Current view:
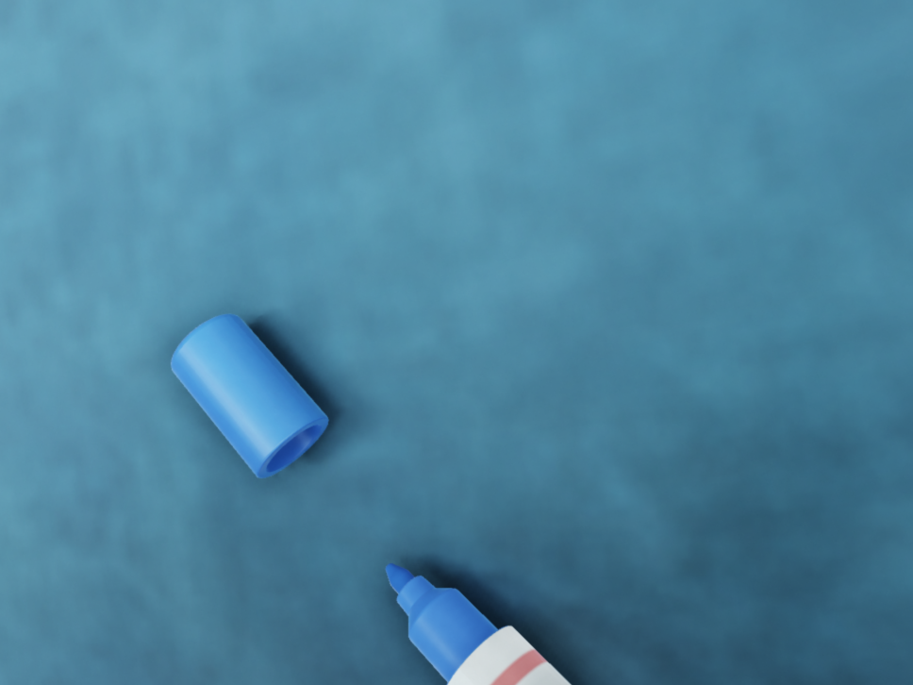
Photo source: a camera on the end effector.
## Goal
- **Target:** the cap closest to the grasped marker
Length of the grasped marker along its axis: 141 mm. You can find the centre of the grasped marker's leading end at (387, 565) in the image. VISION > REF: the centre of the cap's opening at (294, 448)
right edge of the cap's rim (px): (320, 426)
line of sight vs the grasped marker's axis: 69°
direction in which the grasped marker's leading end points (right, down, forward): [-0.64, -0.56, 0.53]
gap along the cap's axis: 30.1 mm
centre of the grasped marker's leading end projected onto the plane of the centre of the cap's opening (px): (294, 454)
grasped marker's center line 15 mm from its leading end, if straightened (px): (437, 625)
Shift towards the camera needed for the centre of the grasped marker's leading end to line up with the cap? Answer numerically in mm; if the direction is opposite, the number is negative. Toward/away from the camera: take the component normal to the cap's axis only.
4.4
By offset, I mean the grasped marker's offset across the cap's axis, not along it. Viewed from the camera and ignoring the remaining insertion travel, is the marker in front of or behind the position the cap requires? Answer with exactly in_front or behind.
behind
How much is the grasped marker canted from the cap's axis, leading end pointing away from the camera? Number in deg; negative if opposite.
18
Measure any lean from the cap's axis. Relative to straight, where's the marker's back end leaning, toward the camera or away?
It's leaning toward the camera.
